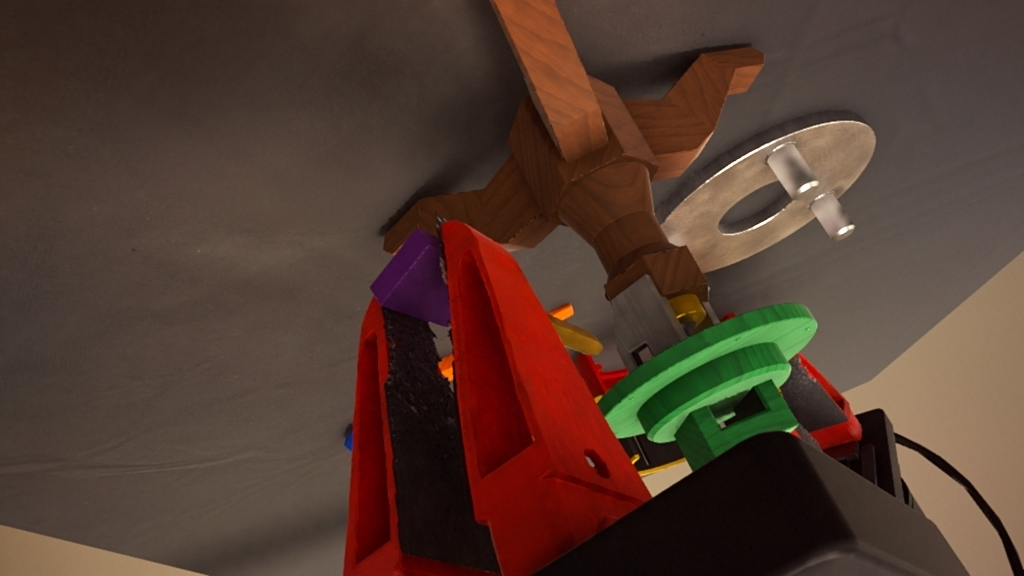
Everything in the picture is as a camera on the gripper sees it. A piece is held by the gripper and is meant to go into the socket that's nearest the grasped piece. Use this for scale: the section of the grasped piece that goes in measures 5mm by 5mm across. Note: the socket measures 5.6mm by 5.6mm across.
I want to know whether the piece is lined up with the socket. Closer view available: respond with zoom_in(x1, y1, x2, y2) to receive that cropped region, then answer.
zoom_in(520, 260, 670, 410)
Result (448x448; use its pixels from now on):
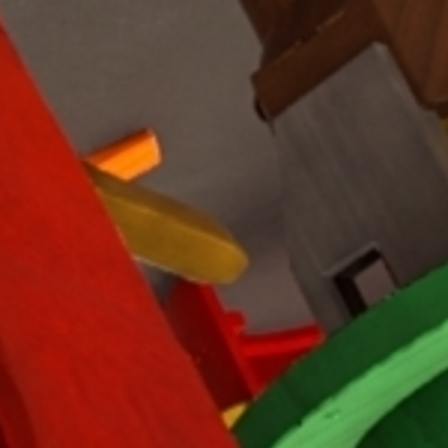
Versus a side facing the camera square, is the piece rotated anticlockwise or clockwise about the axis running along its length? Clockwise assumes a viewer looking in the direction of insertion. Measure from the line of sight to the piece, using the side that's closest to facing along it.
clockwise
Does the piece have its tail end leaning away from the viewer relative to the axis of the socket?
no
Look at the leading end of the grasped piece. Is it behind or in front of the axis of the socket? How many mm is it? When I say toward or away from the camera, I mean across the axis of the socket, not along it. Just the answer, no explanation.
in front, 1 mm
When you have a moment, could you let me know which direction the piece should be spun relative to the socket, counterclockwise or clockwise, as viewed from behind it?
Clockwise
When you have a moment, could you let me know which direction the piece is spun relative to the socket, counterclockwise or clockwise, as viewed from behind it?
Counterclockwise
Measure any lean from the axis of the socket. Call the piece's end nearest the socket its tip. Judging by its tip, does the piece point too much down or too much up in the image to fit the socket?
down
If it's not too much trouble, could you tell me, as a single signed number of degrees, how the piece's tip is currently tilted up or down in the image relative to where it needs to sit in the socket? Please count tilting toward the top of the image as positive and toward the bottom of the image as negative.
-11°
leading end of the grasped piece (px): (228, 258)
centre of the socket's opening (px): (363, 287)
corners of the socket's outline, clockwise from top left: (328, 276), (372, 246), (400, 299), (354, 329)
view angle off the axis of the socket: 32°
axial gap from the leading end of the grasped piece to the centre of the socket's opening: 24 mm
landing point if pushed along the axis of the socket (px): (368, 262)
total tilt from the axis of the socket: 11°
